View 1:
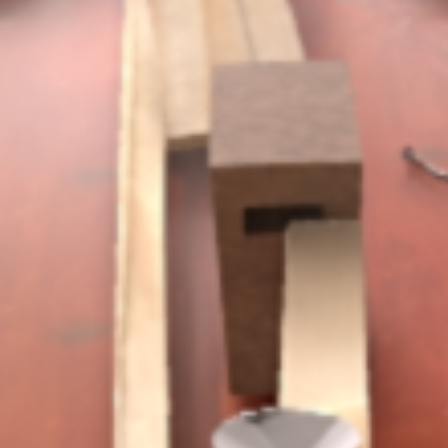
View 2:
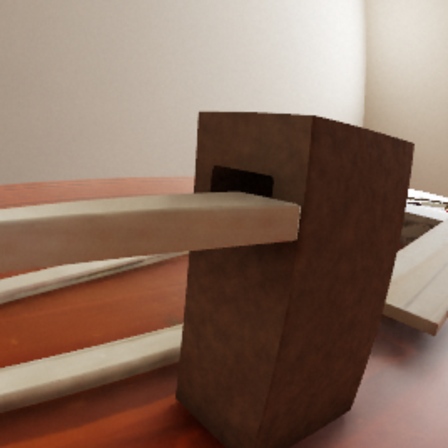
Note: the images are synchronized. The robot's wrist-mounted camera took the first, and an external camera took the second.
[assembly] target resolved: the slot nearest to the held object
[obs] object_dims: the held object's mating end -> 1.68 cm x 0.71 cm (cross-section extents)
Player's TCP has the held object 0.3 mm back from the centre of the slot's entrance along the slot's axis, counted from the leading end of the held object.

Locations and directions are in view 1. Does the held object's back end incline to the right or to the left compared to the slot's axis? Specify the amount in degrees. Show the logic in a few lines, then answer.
Leading end at [324, 228]
50 mm back along its center line: [324, 393]
If it were straight, that would be at [339, 392]
The difference has a component of 15.7 px to the left
At about 5.14 px/mm, that's 15.7 / 5.14 = 3.1 mm
Its back end leans asin(3.1 / 50) = 4° that way, so its leading end points to the right
So: left, 4 degrees
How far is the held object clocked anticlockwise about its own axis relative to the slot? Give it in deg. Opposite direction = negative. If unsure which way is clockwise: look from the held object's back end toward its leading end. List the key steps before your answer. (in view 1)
Across its leading end, its midline runs from [287, 229] to [361, 228]
Matched to the slot, that would run from [287, 228] to [361, 229]
So it's rolled about 2° anticlockwise
So: 2
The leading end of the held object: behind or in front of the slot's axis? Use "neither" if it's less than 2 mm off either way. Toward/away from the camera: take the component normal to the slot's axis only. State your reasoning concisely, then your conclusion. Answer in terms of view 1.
View 1: leading end at [324, 228], slot at [284, 219]
View 2: leading end at [268, 214], slot at [238, 190]
Let g be the gap along the axis, d the offset away from view 1's camera, and s the offset to the right in view 1
s ≈ 8.8 mm
In view 1 it looks 2.6 mm out along the axis: 0.64 g + 0.77 d - 0.02 s = 2.6
In view 2 it looks 4.4 mm across the axis (down is positive): 0.99 d + 0.12 s = 4.4
Solving: g = 0.3 mm, d = 3.4 mm
So: behind
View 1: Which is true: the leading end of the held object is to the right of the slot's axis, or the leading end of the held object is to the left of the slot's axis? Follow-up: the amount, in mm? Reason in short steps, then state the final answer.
Leading end at [324, 228], slot at [284, 219]
Gap along the axis ≈ 0.3 mm
Pushed straight in, it lands at [324, 228]
Its miss has a component of 39.9 px to the right
Scale that way ≈ 4.55 px/mm
Offset = 39.9 / 4.55 = 8.8 mm
So: right, 8.8 mm
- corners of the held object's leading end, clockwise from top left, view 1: [286, 218], [361, 218], [362, 239], [288, 239]
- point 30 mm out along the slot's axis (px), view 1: [289, 311]
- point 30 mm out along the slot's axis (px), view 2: [98, 195]
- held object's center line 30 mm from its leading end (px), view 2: [116, 222]
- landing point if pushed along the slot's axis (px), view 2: [269, 214]
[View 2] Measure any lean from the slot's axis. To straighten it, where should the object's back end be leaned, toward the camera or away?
It should be leaned toward the camera.
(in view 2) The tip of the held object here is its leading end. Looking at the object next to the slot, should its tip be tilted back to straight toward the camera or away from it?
Its tip should be tilted back away from the camera.
